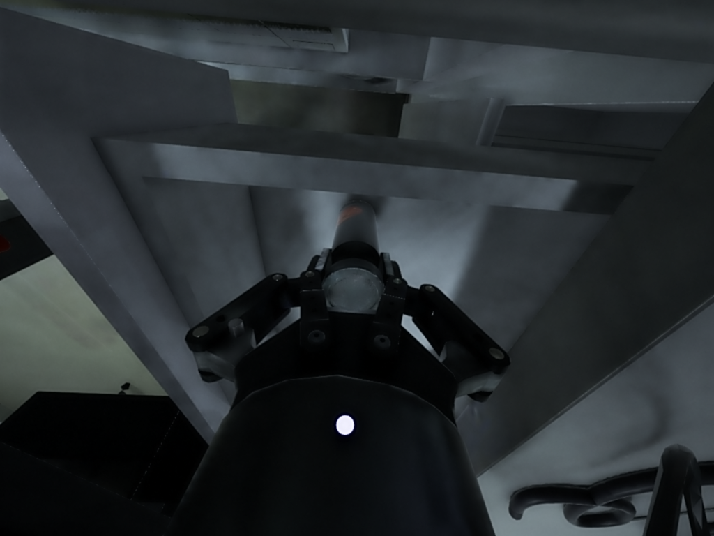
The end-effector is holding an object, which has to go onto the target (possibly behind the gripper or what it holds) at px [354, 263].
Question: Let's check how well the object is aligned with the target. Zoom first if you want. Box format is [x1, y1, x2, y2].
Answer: [270, 210, 400, 340]
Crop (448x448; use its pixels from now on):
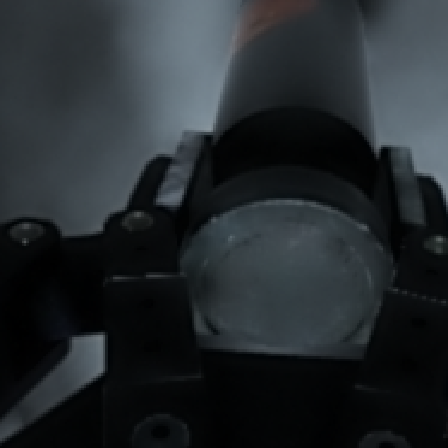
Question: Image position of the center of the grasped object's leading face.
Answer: (286, 255)
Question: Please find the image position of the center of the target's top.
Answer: (292, 184)
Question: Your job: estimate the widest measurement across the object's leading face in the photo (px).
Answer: 207 px
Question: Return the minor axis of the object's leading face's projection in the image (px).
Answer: 168 px
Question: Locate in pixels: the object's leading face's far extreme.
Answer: (283, 335)
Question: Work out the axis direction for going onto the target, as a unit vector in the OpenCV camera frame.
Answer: [0.01, -0.58, 0.82]
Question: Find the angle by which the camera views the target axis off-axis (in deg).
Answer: 34°
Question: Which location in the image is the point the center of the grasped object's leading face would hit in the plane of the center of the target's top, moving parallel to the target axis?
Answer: (290, 176)
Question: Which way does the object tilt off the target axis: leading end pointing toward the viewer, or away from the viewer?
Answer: away
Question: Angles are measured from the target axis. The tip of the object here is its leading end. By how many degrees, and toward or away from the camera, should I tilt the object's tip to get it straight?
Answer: 4 degrees, toward the camera.
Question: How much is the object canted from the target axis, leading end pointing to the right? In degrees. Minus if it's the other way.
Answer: 0
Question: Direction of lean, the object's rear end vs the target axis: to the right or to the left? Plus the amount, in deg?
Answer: 0°
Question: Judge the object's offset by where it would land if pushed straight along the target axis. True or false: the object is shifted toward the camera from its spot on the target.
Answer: True
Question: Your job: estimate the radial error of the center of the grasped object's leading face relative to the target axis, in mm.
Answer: 2.2 mm
